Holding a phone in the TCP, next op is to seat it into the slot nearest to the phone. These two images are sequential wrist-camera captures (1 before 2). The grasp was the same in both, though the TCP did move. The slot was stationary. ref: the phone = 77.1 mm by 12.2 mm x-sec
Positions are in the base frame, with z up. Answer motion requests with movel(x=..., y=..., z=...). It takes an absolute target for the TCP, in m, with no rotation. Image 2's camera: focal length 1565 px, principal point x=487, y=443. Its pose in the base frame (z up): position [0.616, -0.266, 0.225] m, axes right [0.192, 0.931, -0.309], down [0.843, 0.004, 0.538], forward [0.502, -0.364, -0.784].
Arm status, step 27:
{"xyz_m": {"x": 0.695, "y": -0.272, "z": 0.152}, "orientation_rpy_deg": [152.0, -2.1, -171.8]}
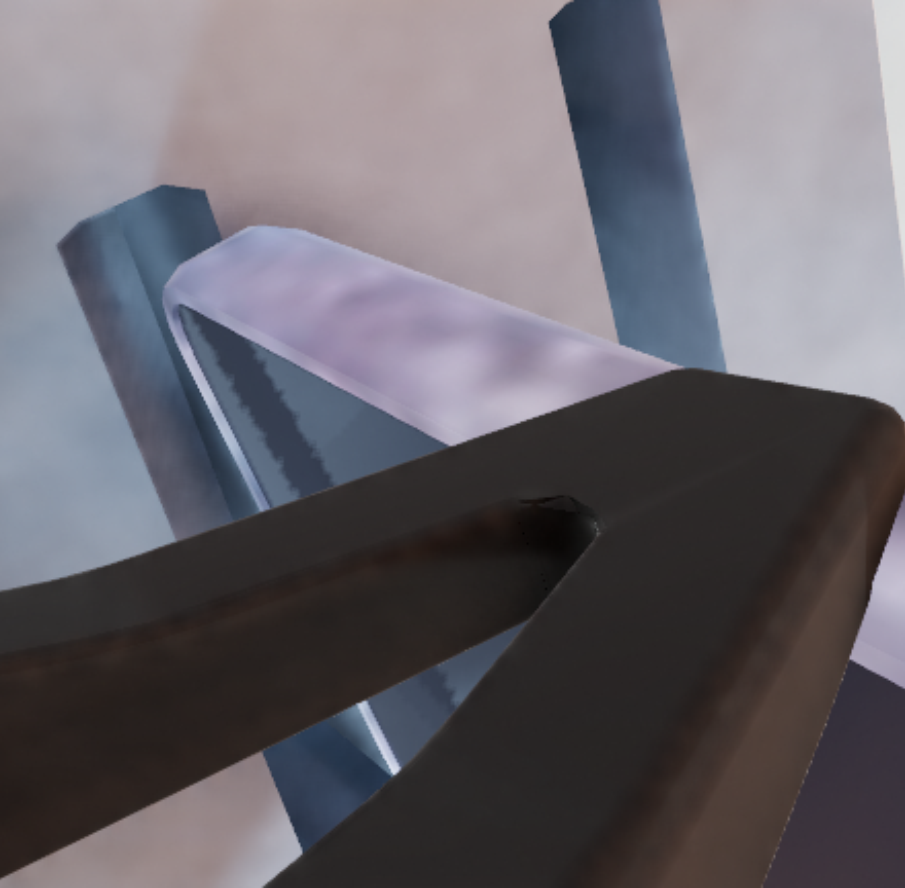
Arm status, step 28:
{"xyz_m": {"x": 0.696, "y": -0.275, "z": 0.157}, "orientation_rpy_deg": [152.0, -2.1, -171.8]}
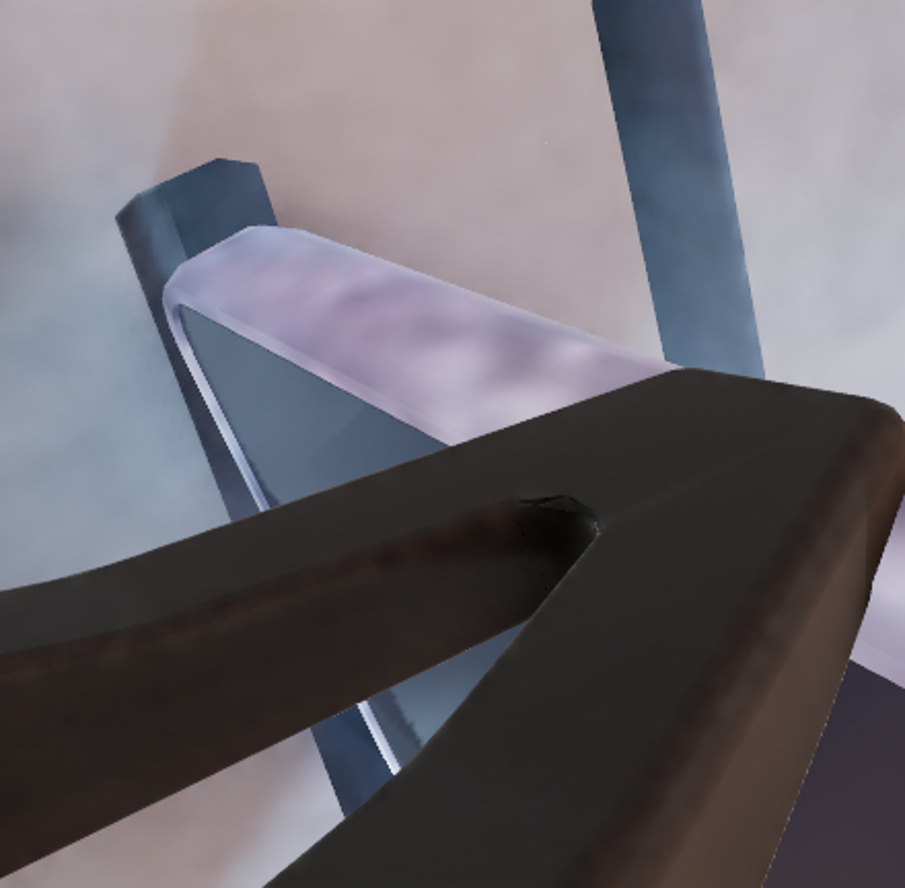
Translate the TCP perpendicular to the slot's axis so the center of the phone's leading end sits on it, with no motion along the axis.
movel(x=0.694, y=-0.276, z=0.158)
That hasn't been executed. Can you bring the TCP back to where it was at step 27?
movel(x=0.695, y=-0.272, z=0.152)
